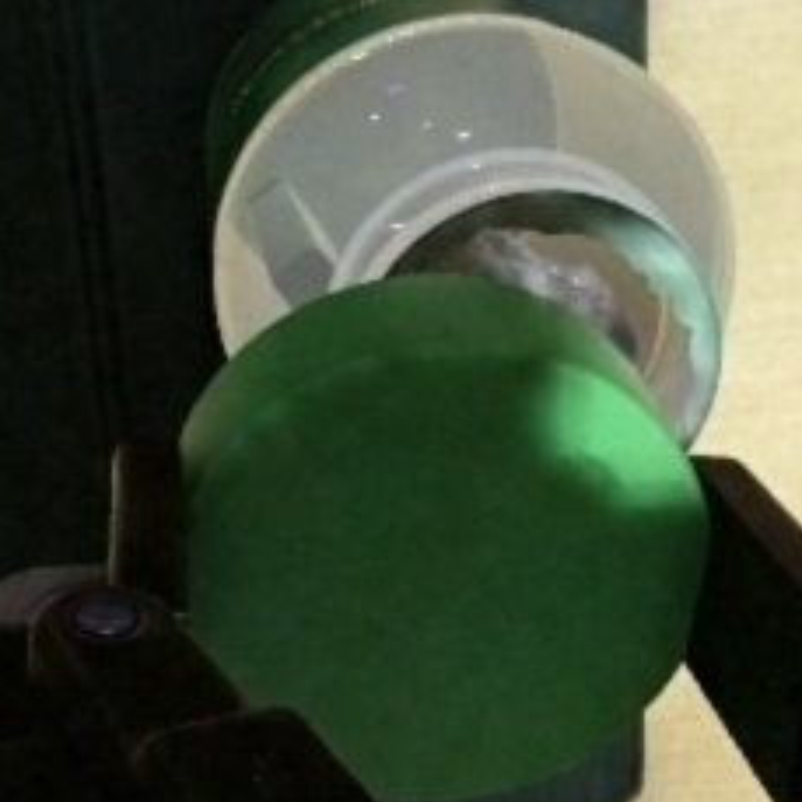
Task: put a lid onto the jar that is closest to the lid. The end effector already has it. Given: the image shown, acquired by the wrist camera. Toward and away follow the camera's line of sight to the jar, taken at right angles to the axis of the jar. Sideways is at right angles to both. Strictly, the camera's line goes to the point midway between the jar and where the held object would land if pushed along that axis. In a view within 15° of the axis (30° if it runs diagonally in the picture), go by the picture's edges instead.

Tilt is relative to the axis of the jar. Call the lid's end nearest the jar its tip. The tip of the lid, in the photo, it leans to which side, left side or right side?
right

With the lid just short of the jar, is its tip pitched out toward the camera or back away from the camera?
Out toward the camera

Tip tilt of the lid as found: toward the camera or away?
As found, the tip is tilted 4° toward the camera.

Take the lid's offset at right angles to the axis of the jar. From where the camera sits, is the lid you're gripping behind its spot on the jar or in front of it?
Behind

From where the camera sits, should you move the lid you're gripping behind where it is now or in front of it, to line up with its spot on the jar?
In front
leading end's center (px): (417,503)
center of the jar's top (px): (537,372)
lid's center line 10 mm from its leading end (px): (430,549)
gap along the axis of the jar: 16.5 mm
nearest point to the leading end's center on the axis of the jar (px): (571,423)
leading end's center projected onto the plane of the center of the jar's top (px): (396,446)
